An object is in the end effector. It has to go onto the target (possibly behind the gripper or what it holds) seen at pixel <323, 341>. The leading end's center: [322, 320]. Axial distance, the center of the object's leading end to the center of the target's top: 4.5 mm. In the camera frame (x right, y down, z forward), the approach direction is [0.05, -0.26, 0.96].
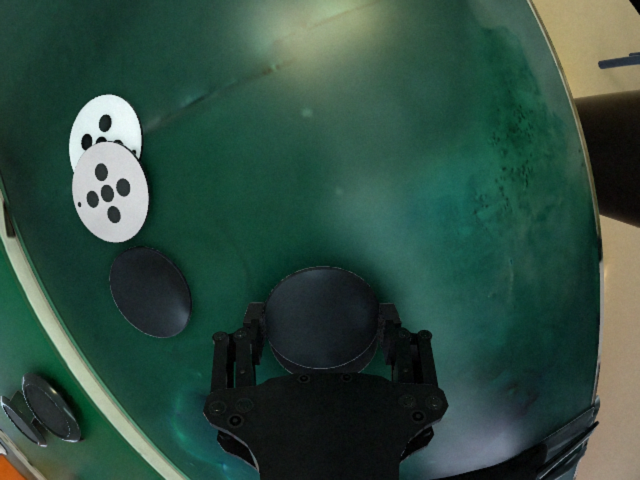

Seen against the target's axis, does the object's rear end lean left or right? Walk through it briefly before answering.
Leading end at [322, 320]
10 mm back along its center line: [322, 330]
If it were straight, that would be at [321, 329]
The difference has a component of 1.7 px right
At about 1.96 px/mm, that's 1.7 / 1.96 = 0.9 mm
Its rear end leans asin(0.9 / 10) = 5° that way, so its leading end points left
Final answer: Right
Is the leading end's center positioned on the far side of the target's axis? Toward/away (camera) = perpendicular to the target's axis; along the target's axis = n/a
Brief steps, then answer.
Leading end at [322, 320], target at [323, 341]
Gap along the axis ≈ 4.5 mm
Pushed straight on, it lands at [322, 316]
Its miss has a component of 25.5 px towards the camera
Scale that way ≈ 1.5 px/mm
Offset = 25.5 / 1.5 = 17.0 mm
Final answer: No
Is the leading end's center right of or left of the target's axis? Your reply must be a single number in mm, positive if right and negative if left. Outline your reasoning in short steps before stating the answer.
Leading end at [322, 320], target at [323, 341]
Gap along the axis ≈ 4.5 mm
Pushed straight on, it lands at [322, 316]
Its miss has a component of 3.0 px left
Scale that way ≈ 1.78 px/mm
Offset = 3.0 / 1.78 = 1.7 mm
Final answer: -1.7
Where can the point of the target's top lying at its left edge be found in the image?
[268, 337]
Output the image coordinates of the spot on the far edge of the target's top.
[320, 383]
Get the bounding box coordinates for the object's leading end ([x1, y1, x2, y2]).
[263, 265, 380, 364]
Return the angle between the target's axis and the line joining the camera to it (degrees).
34
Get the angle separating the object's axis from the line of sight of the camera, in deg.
31
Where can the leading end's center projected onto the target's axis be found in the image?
[323, 346]
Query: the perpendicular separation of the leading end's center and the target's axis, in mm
17.0
